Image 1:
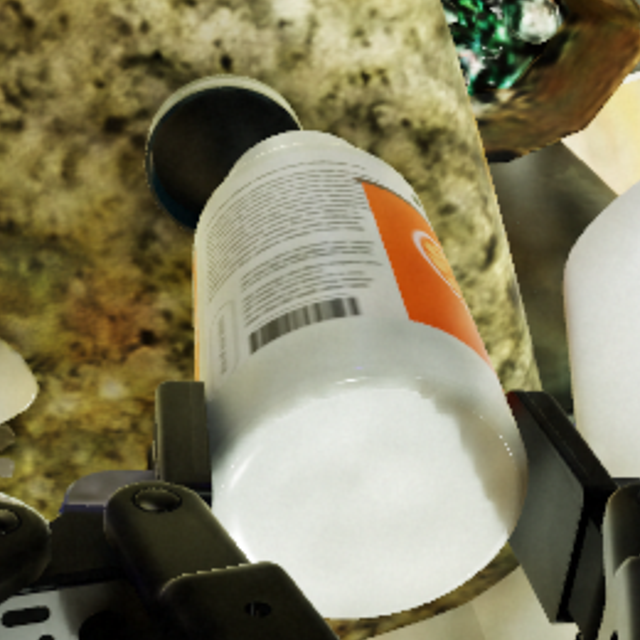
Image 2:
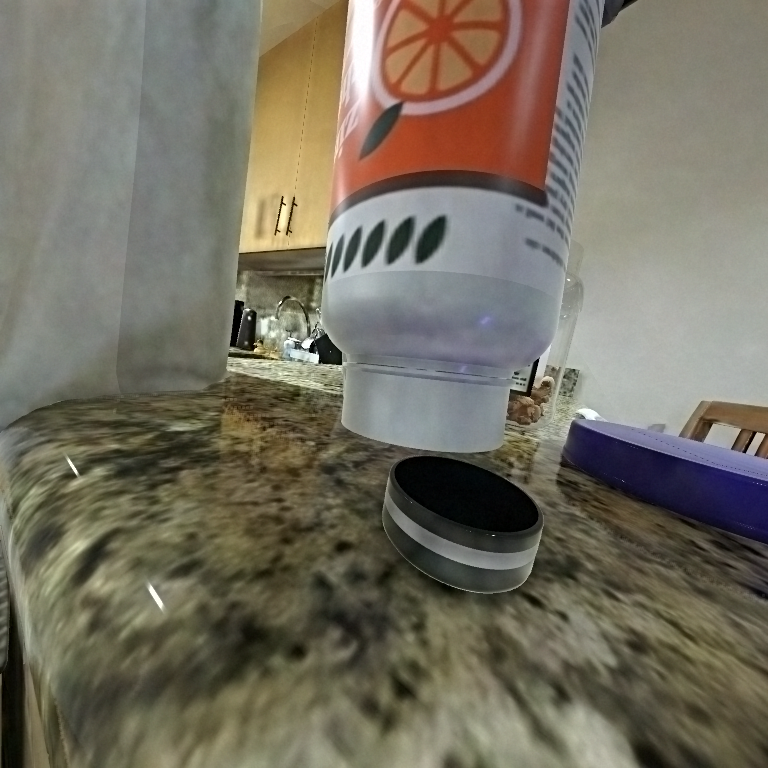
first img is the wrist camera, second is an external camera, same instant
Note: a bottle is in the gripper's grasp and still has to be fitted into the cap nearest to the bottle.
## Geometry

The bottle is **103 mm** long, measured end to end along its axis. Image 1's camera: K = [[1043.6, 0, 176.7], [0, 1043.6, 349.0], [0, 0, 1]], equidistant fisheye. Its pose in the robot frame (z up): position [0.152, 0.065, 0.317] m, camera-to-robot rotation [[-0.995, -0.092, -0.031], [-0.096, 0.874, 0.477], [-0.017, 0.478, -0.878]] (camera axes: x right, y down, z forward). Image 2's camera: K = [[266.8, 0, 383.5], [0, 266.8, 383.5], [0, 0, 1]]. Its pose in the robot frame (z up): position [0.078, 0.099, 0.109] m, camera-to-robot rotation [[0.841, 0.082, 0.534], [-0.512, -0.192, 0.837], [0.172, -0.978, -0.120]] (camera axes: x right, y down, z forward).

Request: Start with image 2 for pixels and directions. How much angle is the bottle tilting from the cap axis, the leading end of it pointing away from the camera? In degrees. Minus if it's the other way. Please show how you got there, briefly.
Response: If it were straight, the bottle would be seen about 76° from end-on
It's seen about 78° from end-on
Its rear end leans 78 - 76 = 2° away from the camera, so its leading end points toward the camera
So: -2
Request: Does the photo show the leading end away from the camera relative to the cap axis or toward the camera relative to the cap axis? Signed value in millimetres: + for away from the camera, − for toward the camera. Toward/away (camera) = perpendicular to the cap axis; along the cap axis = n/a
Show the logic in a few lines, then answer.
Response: Image 2: leading end at [419, 427], cap at [461, 485]
Image 1: leading end at [301, 204], cap at [227, 166]
Let g be the gap along the axis, d the offset away from image 2's camera, and s the offset to the right in image 2
s ≈ -13.1 mm
In image 2 it looks 9.6 mm out along the axis: 0.92 g + 0.4 d + 0.04 s = 9.6
In image 1 it looks 16.3 mm across the axis (right is positive): -0.86 d - 0.52 s = 16.3
Solving: g = 15.8 mm, d = -11.0 mm
So: -11.0
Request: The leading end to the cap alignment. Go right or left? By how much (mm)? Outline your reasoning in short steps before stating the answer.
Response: Leading end at [419, 427], cap at [461, 485]
Gap along the axis ≈ 15.8 mm
Pushed straight in, it lands at [406, 488]
Its miss has a component of 52.7 px left
Scale that way ≈ 4.01 px/mm
Offset = 52.7 / 4.01 = 13.1 mm
So: 13.1 mm right
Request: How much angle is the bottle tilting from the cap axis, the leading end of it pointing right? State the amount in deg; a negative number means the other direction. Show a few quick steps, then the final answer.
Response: Leading end at [419, 427]
50 mm back along its center line: [444, 211]
If it were straight, that would be at [462, 205]
The difference has a component of 18.4 px left
At about 4.56 px/mm, that's 18.4 / 4.56 = 4.0 mm
Its rear end leans asin(4.0 / 50) = 5° that way, so its leading end points right
So: 5
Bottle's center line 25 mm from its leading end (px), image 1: [313, 256]
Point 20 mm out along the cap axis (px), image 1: [229, 194]
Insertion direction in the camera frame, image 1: [0.02, -0.48, 0.88]
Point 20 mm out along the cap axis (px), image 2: [477, 414]
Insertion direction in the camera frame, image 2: [-0.17, 0.98, 0.12]
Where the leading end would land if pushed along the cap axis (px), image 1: [295, 182]
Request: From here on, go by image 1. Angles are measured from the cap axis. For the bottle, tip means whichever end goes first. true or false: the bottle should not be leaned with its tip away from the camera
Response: false
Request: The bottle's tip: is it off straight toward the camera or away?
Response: Toward, by 5°.
